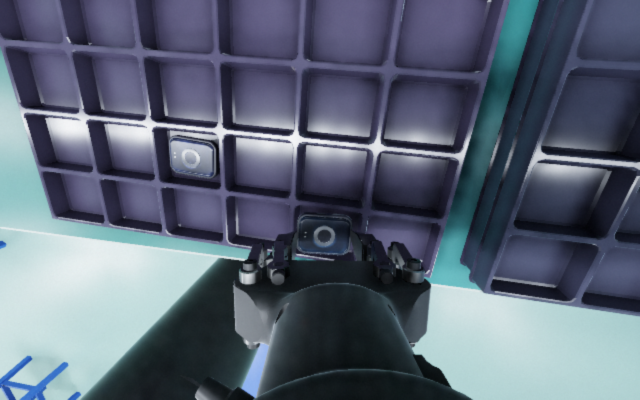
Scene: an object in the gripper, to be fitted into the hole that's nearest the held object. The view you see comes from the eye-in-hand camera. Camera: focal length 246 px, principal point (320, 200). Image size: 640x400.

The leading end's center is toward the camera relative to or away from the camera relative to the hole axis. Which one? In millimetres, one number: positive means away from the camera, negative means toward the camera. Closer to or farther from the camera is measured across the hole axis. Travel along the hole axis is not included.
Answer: -7.1
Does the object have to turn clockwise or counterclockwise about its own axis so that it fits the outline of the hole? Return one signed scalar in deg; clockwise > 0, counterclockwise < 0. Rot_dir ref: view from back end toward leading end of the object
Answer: 1.1
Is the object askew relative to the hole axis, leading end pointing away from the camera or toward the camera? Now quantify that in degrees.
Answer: Away, 8.3°
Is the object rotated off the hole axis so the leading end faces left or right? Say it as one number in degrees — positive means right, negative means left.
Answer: -7.8
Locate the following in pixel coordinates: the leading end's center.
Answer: (323, 232)
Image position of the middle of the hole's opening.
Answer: (325, 234)
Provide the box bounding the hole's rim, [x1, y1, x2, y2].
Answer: [291, 204, 364, 263]
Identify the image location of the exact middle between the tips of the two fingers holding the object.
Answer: (324, 233)
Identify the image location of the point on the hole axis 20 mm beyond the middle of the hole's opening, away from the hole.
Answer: (323, 244)
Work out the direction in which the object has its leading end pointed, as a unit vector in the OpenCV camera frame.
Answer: [-0.02, -0.22, 0.98]
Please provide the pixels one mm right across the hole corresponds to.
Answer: 1.0
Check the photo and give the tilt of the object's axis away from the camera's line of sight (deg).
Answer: 20.3°
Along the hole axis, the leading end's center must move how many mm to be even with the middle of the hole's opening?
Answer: 9.7 mm
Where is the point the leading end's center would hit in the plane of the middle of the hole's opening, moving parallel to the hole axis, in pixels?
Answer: (325, 227)
